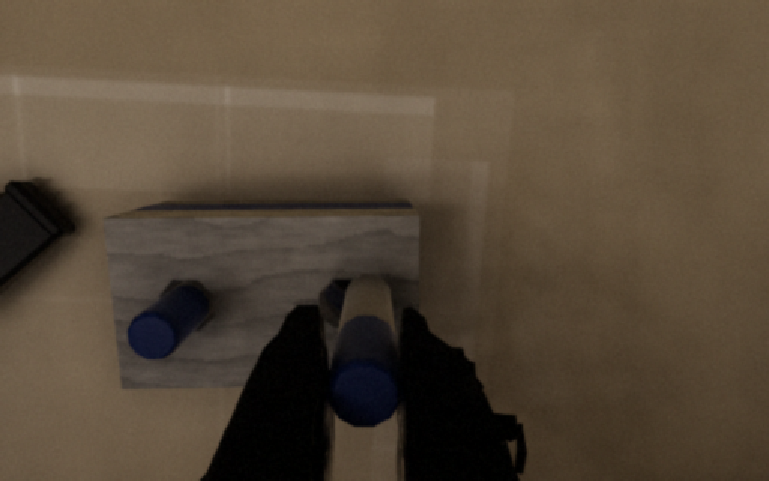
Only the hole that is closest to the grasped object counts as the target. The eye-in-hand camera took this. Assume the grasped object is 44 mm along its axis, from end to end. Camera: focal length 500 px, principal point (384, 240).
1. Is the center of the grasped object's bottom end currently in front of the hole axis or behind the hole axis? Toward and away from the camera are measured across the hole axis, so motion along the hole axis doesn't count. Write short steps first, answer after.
Leading end at (368, 294), hole at (345, 303)
Gap along the axis ≈ 0.3 mm
Pushed straight in, it lands at (368, 294)
Its miss has a component of 11.0 px toward the viewer
Scale that way ≈ 4.73 px/mm
Offset = 11.0 / 4.73 = 2.3 mm
So: in front
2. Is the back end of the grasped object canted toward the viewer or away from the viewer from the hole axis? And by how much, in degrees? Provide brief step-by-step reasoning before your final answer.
Leading end at (368, 294)
30 mm back along its center line: (366, 350)
If it were straight, that would be at (367, 355)
The difference has a component of 4.5 px toward the viewer
At about 6.56 px/mm, that's 4.5 / 6.56 = 0.7 mm
Its back end leans asin(0.7 / 30) = 1° that way, so its leading end points away from the viewer
So: toward, 1°
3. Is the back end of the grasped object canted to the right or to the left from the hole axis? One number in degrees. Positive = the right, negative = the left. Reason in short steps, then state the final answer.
Leading end at (368, 294)
30 mm back along its center line: (366, 350)
If it were straight, that would be at (367, 355)
The difference has a component of 2.1 px to the left
At about 6.96 px/mm, that's 2.1 / 6.96 = 0.3 mm
Its back end leans asin(0.3 / 30) = 1° that way, so its leading end points to the right
So: -1
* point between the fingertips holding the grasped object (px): (365, 346)
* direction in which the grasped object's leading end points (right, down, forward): [-0.02, -0.16, 0.99]
